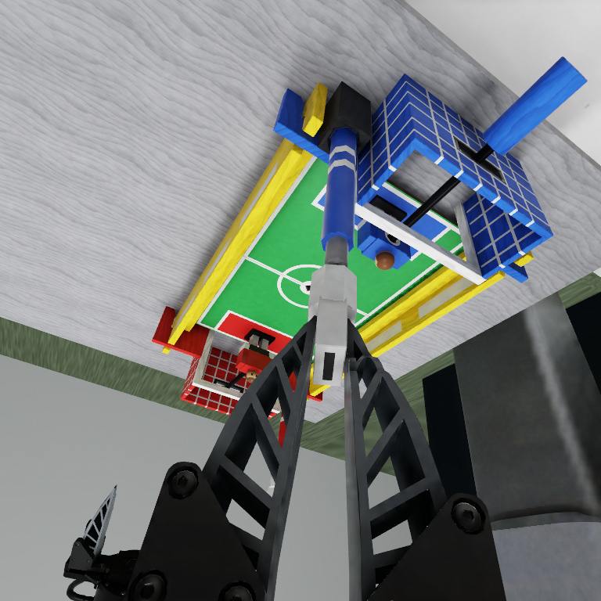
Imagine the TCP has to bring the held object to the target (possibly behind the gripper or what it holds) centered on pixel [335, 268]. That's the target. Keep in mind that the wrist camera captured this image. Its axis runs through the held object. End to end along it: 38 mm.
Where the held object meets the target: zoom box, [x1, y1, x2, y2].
[260, 220, 380, 340]
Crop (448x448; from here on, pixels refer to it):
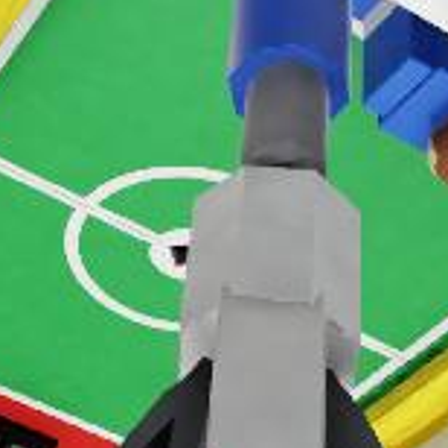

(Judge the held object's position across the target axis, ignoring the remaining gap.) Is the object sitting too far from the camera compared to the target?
Yes

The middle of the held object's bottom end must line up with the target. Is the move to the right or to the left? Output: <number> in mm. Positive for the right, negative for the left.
0.5

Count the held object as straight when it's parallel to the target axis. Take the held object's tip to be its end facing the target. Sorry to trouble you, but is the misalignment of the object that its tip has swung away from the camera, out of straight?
Yes

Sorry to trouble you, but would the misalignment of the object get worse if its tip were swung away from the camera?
Yes
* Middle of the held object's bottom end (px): (274, 229)
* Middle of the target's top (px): (282, 183)
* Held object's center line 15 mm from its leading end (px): (268, 340)
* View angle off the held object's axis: 42°
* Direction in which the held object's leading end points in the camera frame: [0.10, -0.70, 0.70]
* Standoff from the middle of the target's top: 2.4 mm
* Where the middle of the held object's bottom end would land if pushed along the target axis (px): (275, 211)
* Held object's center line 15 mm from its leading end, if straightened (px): (266, 350)
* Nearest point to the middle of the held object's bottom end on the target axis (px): (281, 201)
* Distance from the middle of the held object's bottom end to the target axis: 4.0 mm
